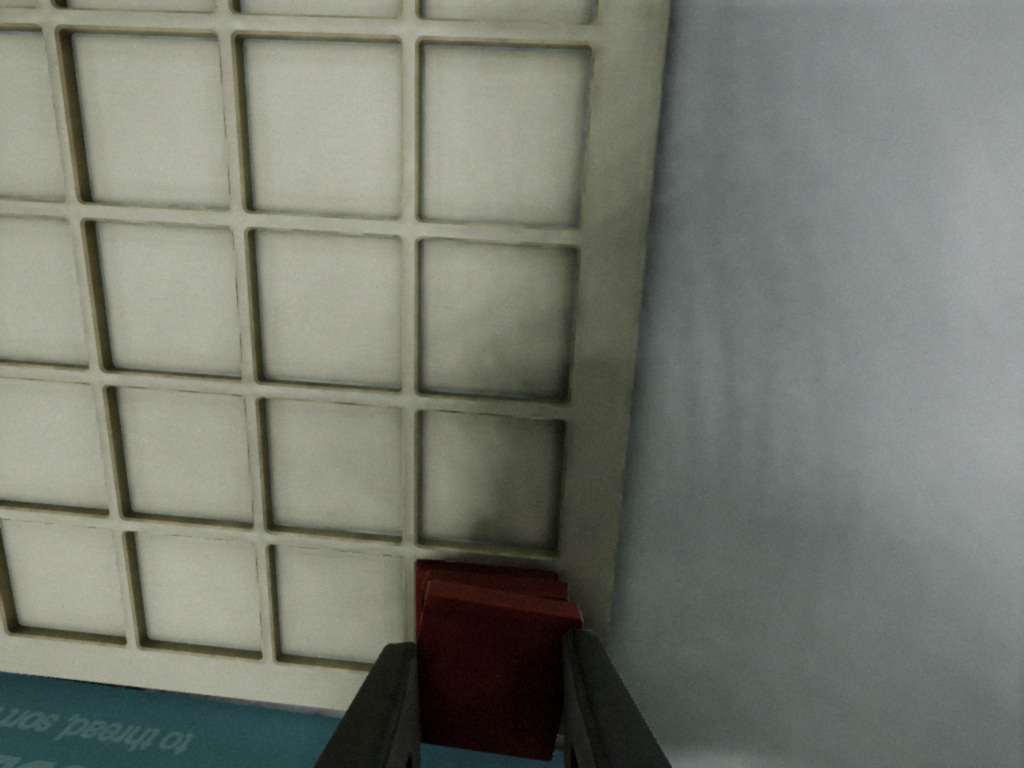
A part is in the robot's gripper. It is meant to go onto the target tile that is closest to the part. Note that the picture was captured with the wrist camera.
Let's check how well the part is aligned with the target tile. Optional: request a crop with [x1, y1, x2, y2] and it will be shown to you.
[330, 488, 610, 768]
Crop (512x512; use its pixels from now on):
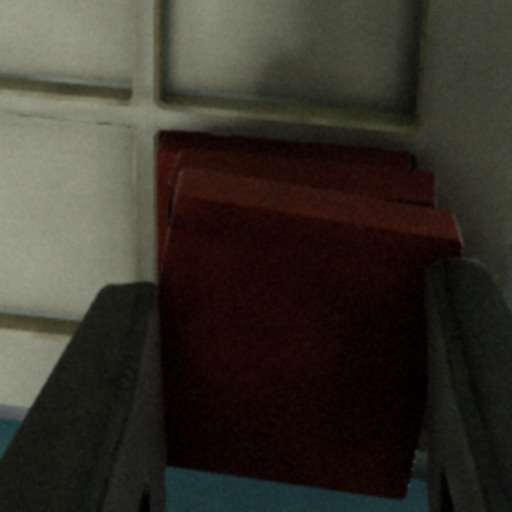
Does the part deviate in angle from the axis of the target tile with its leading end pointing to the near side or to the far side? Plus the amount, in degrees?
far side, 7.4 degrees
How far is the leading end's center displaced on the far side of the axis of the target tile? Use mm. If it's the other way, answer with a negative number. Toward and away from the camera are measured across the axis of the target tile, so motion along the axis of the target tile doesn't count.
-2
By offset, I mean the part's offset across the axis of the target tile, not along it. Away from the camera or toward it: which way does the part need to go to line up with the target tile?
away
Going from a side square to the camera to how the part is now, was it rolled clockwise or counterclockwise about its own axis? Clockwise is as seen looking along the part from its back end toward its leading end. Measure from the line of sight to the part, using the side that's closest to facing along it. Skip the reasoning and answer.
clockwise
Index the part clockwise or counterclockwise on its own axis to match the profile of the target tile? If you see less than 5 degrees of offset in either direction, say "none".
counterclockwise
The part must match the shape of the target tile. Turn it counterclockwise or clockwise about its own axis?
counterclockwise
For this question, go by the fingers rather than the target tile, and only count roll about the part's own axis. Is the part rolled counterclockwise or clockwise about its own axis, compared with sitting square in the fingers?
clockwise
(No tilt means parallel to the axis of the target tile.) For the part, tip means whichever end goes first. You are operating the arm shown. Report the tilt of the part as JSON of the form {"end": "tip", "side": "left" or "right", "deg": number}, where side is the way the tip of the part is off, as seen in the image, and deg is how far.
{"end": "tip", "side": "left", "deg": 6.3}
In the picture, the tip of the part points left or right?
left
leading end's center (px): [293, 315]
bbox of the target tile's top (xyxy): [163, 176, 438, 430]
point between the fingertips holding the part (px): [293, 313]
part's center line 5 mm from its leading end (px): [293, 350]
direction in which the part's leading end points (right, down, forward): [-0.04, -0.14, 0.99]
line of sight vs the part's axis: 32.9 degrees
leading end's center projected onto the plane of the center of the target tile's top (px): [298, 285]
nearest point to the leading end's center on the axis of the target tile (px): [290, 336]
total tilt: 9.7 degrees
